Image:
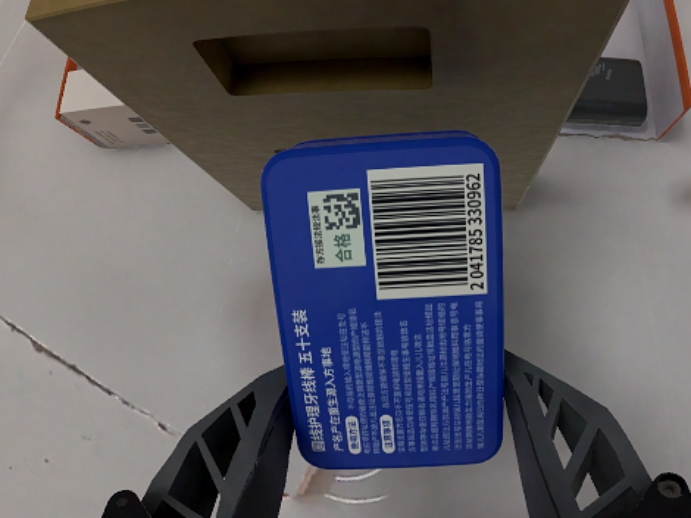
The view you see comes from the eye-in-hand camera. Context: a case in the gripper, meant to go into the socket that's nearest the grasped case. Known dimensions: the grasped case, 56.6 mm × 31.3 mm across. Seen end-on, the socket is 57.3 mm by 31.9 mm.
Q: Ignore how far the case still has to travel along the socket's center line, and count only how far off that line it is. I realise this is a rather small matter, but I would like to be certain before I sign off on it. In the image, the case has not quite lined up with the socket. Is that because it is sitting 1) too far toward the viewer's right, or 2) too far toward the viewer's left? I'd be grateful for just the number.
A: 1

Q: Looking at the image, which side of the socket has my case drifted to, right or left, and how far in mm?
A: Right, 16 mm

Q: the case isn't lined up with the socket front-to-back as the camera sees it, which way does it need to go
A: forward, toward the camera

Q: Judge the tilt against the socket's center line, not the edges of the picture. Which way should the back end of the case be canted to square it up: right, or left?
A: It should be canted left.

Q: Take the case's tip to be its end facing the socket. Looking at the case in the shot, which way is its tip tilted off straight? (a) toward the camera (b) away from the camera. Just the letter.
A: a

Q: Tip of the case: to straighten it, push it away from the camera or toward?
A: Away
